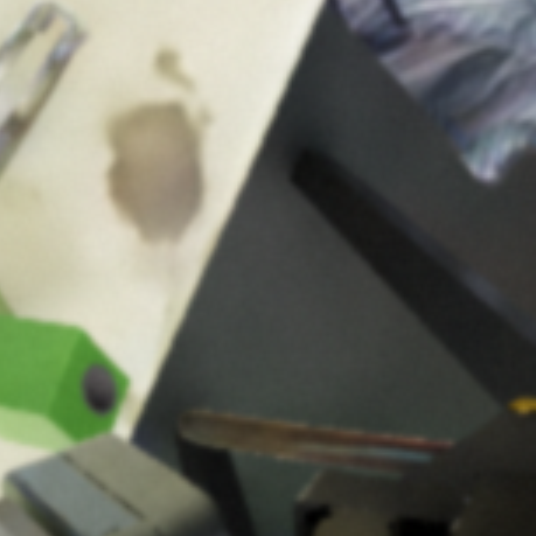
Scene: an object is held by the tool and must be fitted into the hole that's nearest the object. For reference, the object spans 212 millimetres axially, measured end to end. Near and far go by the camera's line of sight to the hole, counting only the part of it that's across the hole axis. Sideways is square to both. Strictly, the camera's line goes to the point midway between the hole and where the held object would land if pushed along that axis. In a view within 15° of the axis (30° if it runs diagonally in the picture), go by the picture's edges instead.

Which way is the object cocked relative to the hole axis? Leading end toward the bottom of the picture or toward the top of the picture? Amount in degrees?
0°

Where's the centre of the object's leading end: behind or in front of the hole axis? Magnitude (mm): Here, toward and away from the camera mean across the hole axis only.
2 mm in front

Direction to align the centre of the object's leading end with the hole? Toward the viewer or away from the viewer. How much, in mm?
2 mm away

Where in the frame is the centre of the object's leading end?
(185, 425)

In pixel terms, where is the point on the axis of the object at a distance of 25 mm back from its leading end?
(276, 439)

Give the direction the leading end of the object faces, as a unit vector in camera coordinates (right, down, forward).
[-0.91, 0.00, 0.42]

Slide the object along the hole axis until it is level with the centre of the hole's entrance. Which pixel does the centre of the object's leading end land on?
(92, 408)
